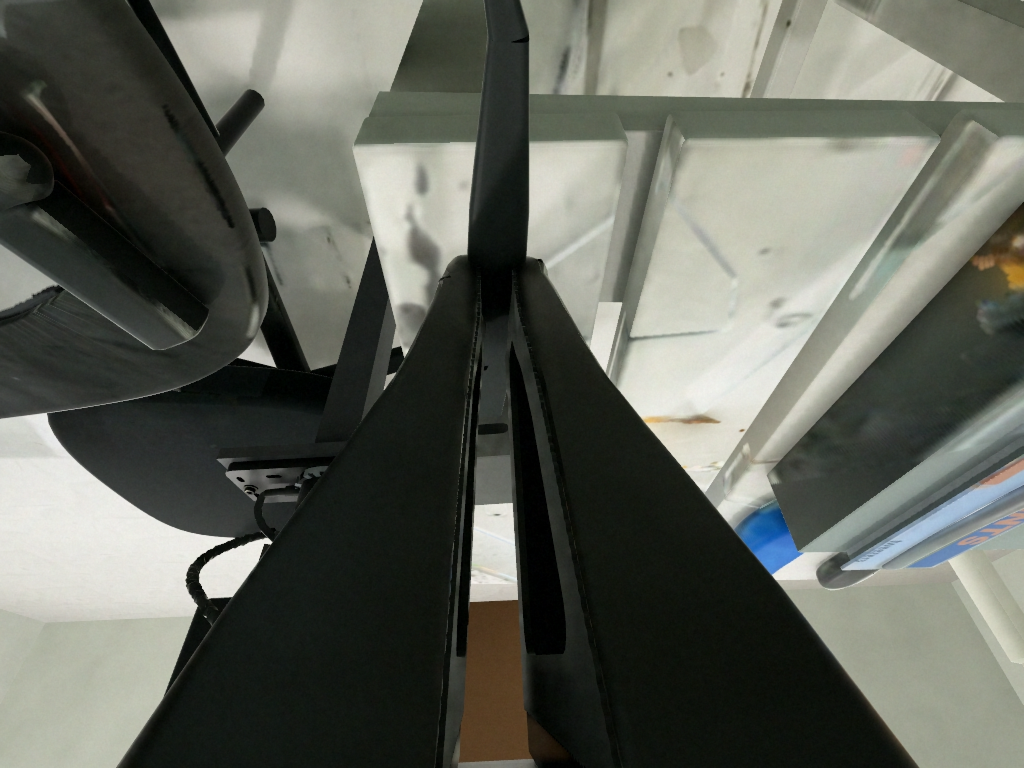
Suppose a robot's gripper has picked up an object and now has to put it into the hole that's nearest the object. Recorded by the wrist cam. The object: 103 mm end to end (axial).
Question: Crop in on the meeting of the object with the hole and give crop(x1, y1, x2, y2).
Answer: crop(390, 340, 540, 490)
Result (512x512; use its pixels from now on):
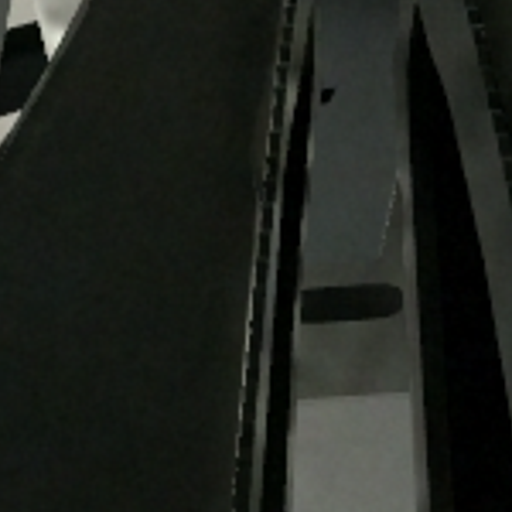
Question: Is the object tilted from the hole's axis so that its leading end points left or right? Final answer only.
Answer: left
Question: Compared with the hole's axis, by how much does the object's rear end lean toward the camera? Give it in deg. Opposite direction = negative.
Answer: 11
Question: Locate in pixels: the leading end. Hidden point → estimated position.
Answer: (335, 251)
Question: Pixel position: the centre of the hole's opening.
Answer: (343, 303)
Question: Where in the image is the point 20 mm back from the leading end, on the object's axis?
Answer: (341, 117)
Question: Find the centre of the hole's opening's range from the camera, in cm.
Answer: 13.3 cm
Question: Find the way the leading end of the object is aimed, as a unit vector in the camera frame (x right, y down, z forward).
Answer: [-0.06, 0.51, 0.86]
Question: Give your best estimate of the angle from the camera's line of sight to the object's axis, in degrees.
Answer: 27
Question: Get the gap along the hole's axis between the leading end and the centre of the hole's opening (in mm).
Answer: 7.4
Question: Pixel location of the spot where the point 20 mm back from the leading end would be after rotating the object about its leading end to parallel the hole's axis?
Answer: (302, 79)
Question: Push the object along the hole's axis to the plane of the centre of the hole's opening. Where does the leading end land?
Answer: (345, 304)
